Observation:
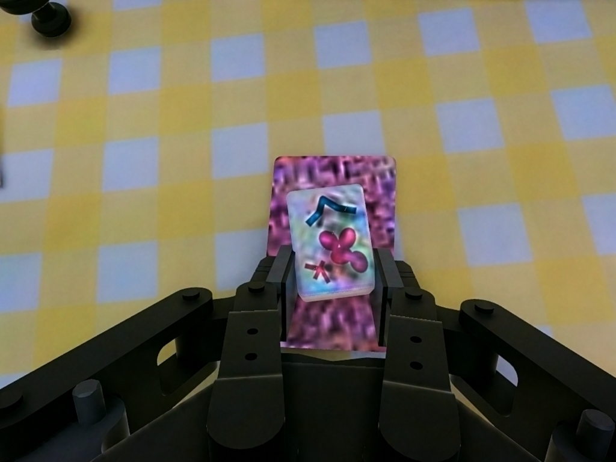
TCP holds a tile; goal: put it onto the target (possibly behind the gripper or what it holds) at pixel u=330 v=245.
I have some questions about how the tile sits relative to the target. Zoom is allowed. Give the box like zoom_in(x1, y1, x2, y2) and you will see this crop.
zoom_in(80, 100, 430, 450)
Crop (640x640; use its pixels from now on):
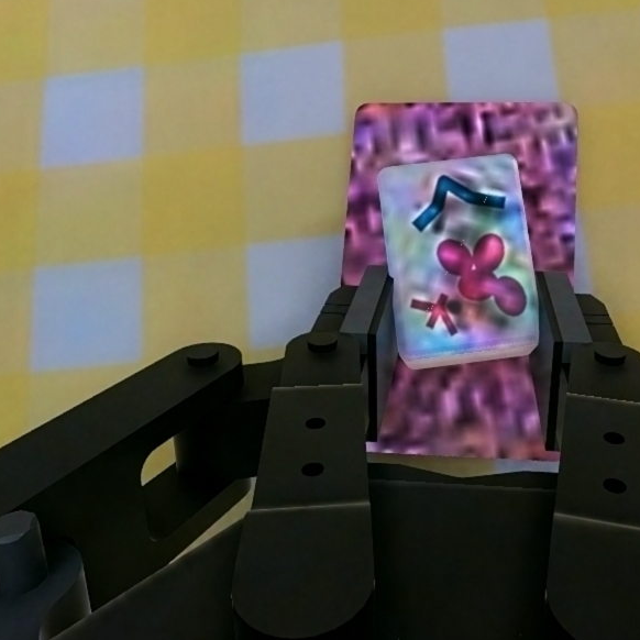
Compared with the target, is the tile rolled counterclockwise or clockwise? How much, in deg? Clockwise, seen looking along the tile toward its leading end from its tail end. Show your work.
Across its leading end, its midline runs from [393, 281] to [521, 266]
Matched to the target, that would run from [393, 270] to [522, 276]
So it's rolled about 9° counterclockwise
So: counterclockwise, 9°
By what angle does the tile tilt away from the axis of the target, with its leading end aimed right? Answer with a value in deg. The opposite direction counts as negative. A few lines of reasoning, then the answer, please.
Leading end at [457, 273]
20 mm back along its center line: [457, 252]
If it were straight, that would be at [457, 253]
The difference has a component of 0.7 px right
At about 4.77 px/mm, that's 0.7 / 4.77 = 0.1 mm
Its tail end leans asin(0.1 / 20) = 0° that way
So: 0
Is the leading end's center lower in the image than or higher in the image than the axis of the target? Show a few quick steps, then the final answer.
Leading end at [457, 273], target at [458, 266]
Gap along the axis ≈ 3.5 mm
Pushed straight on, it lands at [457, 276]
Its miss has a component of 9.7 px down in the image
Scale that way ≈ 4.03 px/mm
Offset = 9.7 / 4.03 = 2.4 mm
So: lower
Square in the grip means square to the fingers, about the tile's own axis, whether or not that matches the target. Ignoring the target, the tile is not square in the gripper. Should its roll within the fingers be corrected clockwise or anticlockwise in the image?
Clockwise
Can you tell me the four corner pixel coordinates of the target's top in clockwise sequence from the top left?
[355, 97], [577, 102], [578, 465], [325, 450]
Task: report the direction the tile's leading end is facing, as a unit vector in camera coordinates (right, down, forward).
[0.06, 0.27, 0.96]
